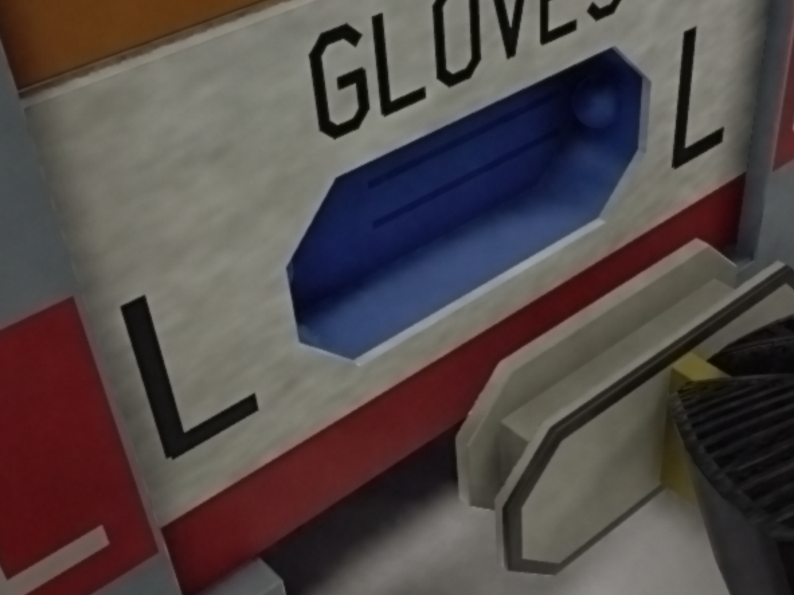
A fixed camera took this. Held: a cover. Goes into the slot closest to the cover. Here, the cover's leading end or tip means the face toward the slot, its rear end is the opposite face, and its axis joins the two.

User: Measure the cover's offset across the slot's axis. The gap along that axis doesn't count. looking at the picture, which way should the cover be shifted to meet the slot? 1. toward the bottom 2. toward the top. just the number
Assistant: 2

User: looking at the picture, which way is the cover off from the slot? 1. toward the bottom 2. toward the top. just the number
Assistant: 1

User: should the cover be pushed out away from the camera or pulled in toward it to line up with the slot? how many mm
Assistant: pulled in toward the camera, 21.3 mm
